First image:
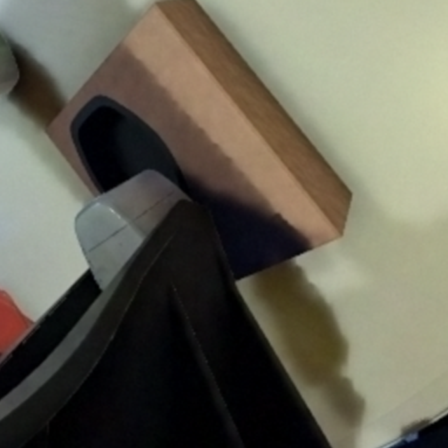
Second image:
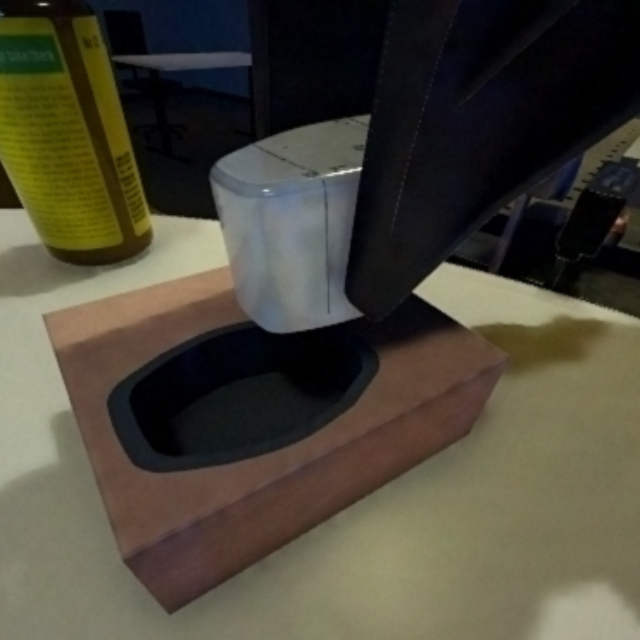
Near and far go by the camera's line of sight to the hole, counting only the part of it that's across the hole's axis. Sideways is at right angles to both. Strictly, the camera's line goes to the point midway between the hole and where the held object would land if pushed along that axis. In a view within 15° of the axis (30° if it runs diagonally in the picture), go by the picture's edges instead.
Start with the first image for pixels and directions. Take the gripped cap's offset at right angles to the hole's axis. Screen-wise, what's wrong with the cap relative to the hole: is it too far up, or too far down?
It's too far down on the screen.
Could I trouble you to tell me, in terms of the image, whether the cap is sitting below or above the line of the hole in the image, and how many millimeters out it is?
Below, 27.2 mm
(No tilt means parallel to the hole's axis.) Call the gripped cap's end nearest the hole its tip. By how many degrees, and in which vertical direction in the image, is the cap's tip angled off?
5° down
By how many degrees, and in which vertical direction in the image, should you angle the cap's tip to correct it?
5° up
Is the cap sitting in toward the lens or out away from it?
in
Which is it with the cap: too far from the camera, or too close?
Too close to the camera, 5.5 mm.
